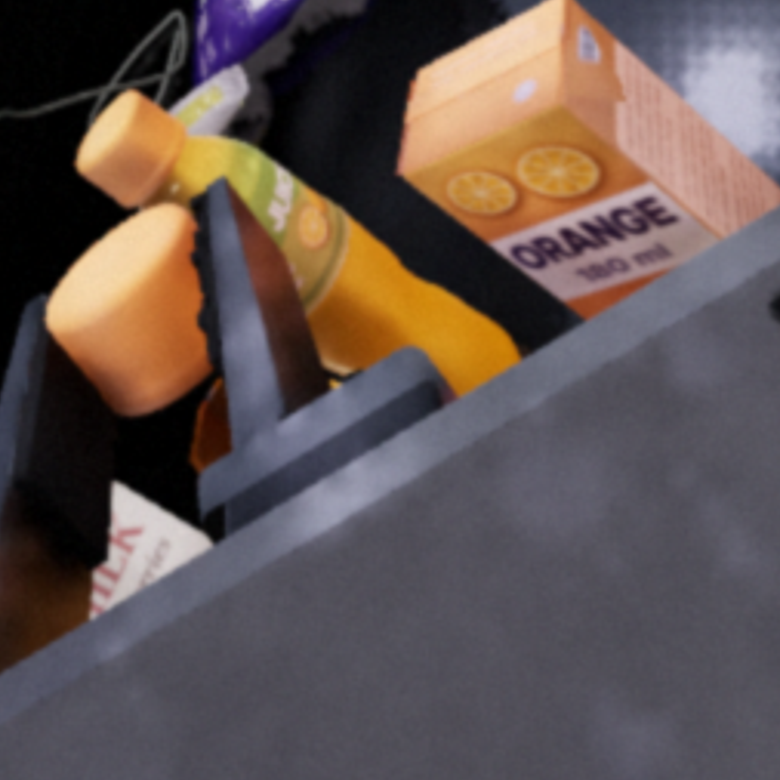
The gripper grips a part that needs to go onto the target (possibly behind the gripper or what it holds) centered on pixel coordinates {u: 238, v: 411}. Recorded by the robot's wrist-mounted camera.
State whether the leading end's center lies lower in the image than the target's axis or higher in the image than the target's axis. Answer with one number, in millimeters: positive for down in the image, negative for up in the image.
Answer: -4.1
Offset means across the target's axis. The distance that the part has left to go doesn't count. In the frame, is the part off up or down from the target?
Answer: up
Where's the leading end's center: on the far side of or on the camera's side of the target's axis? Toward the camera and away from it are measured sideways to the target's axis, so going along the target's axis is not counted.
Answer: far side
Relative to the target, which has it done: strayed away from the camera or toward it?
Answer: away
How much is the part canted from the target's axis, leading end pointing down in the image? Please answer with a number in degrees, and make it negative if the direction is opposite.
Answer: 15
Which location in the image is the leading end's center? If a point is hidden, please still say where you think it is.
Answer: (180, 343)
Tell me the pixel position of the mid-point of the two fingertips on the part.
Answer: (155, 283)
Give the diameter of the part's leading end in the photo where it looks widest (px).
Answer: 185 px
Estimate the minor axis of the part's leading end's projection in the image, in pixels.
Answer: 77 px
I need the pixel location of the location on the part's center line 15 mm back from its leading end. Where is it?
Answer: (127, 279)
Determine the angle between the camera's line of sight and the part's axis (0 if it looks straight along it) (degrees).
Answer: 66°
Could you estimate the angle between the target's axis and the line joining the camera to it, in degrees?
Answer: 59°
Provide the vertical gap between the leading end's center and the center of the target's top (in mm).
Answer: 13.3 mm
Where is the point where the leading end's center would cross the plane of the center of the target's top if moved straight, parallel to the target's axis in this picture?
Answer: (237, 381)
